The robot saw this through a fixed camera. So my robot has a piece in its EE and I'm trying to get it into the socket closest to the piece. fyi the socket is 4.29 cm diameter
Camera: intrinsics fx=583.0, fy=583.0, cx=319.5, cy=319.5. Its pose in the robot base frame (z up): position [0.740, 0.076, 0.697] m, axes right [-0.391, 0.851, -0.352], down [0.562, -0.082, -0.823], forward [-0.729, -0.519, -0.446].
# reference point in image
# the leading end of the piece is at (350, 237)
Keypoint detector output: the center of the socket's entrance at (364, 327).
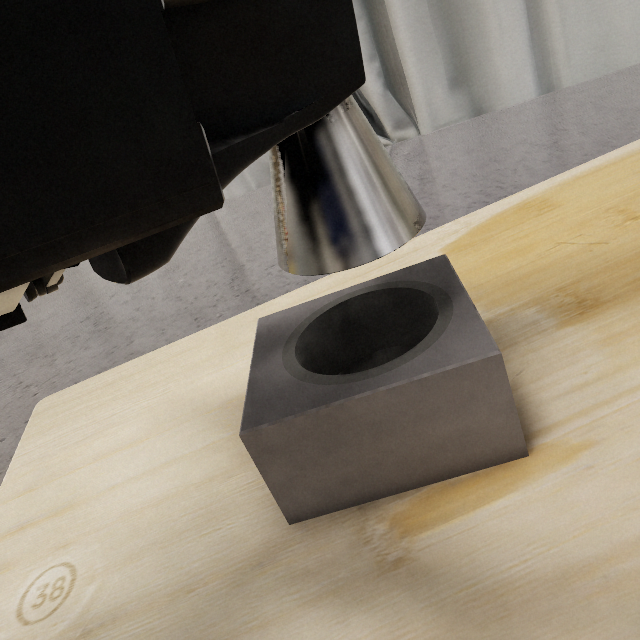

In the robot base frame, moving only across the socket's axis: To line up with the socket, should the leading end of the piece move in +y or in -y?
-y

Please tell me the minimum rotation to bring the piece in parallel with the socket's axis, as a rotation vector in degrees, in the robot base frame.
[2, 0, 0]

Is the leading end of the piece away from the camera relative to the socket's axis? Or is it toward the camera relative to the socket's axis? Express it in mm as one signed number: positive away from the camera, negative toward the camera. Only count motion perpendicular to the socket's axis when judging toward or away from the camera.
+3.3

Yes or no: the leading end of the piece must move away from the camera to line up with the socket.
no

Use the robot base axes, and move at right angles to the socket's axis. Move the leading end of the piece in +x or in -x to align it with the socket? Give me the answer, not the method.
+x

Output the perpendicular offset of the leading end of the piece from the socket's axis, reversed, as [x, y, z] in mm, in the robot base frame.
[5.5, -2.8, 0.0]

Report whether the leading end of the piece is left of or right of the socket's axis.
right

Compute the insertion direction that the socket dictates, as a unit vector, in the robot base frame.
[0.00, 0.00, -1.00]

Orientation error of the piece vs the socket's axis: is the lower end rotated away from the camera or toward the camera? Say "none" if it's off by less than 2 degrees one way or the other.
none

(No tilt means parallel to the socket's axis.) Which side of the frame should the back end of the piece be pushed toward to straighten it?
Left

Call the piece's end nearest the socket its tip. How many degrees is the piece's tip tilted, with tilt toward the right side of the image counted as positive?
-2°

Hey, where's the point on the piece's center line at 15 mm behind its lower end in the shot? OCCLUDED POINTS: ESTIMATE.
(333, 184)

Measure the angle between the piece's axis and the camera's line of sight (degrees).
69

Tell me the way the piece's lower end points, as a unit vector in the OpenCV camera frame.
[0.32, 0.83, 0.46]

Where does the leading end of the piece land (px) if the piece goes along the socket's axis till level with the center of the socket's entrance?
(379, 316)

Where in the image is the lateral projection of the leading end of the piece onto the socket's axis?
(333, 248)

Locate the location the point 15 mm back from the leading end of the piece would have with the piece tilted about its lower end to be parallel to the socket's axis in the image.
(331, 185)
